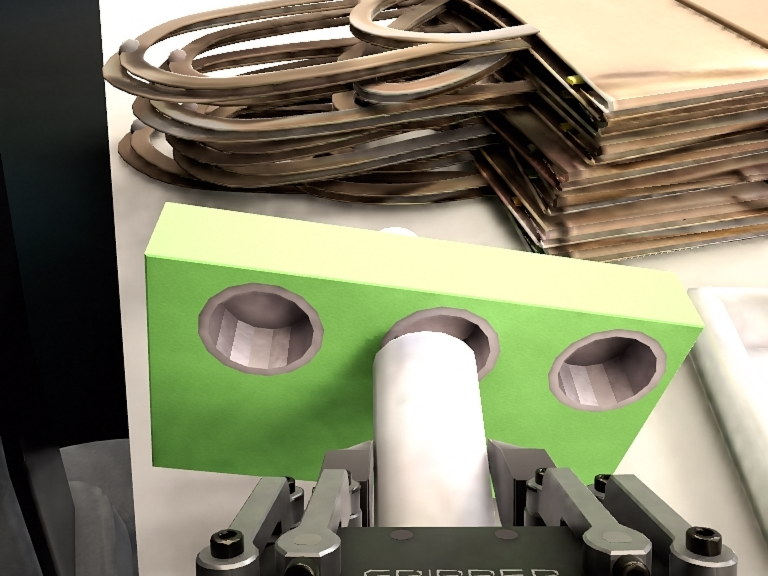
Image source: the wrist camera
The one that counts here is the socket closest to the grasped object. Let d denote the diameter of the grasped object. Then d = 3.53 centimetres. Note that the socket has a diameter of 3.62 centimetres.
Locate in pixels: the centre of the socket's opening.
(439, 352)
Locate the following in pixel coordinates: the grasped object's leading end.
(423, 358)
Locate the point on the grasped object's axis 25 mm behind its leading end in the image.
(428, 421)
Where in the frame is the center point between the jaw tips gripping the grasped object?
(428, 444)
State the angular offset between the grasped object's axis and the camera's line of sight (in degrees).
55
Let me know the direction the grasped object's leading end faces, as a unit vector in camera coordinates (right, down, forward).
[-0.02, -0.76, 0.65]
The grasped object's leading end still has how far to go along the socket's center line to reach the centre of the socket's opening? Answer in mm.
7.4 mm
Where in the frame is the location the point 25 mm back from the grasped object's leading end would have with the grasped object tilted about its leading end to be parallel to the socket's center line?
(428, 413)
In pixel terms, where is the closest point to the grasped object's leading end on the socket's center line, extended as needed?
(441, 367)
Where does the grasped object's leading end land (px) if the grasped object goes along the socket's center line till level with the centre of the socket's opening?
(422, 344)
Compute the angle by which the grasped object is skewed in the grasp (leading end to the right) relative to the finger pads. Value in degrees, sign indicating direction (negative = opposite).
-1
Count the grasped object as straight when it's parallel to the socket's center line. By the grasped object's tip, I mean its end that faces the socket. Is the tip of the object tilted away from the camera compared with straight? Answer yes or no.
no
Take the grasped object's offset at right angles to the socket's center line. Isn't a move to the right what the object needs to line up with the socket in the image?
Yes
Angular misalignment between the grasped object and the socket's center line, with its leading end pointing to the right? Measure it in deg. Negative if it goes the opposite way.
1
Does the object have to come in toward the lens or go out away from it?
out
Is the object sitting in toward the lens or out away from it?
in
